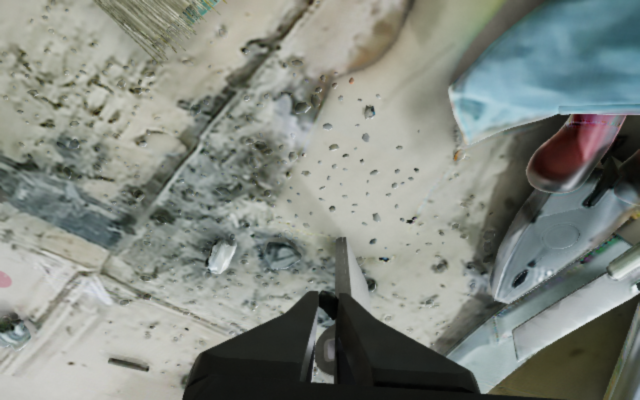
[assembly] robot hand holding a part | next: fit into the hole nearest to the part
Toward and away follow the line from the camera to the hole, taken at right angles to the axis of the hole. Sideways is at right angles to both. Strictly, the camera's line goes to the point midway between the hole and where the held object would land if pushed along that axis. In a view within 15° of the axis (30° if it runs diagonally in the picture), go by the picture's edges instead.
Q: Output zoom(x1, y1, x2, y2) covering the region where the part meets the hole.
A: zoom(300, 280, 400, 380)
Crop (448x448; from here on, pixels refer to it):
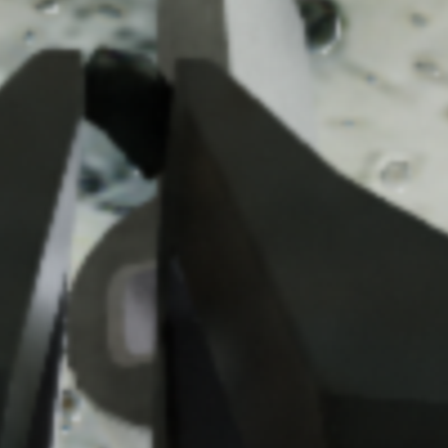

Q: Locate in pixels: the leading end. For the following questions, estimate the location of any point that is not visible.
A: [162, 172]

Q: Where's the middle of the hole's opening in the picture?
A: [201, 299]

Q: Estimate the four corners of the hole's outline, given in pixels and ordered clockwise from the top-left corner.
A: [123, 275], [277, 242], [282, 324], [124, 357]

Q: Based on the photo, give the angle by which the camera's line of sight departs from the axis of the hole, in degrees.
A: 39

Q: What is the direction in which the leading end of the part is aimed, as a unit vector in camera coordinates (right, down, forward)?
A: [0.37, 0.73, 0.58]

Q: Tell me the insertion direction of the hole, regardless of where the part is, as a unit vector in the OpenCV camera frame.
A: [0.33, 0.71, 0.62]

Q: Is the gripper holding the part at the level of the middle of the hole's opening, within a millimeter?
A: No

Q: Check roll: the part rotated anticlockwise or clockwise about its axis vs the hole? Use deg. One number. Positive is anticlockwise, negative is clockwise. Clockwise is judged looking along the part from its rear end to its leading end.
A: -3
